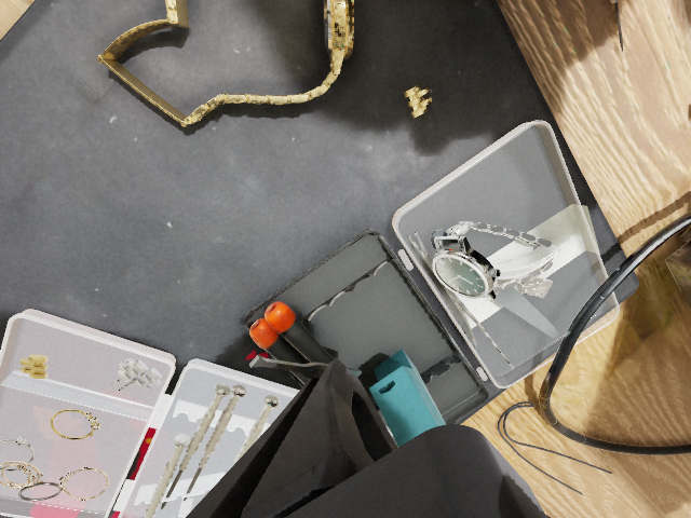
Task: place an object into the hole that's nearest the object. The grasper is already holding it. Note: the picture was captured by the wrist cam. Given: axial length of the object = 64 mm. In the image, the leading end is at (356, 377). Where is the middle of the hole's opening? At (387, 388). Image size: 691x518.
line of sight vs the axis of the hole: 21.1 degrees
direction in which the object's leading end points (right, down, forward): [0.46, 0.34, 0.82]
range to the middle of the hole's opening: 16.8 cm
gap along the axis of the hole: 16 mm
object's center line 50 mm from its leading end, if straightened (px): (285, 363)
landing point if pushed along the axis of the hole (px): (371, 379)
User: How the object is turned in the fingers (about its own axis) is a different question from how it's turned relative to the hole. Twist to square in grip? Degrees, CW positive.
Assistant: +11.7°
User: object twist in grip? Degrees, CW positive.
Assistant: -11.7°
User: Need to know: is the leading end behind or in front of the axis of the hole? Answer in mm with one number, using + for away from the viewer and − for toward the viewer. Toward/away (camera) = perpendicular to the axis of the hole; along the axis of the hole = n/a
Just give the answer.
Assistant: 8
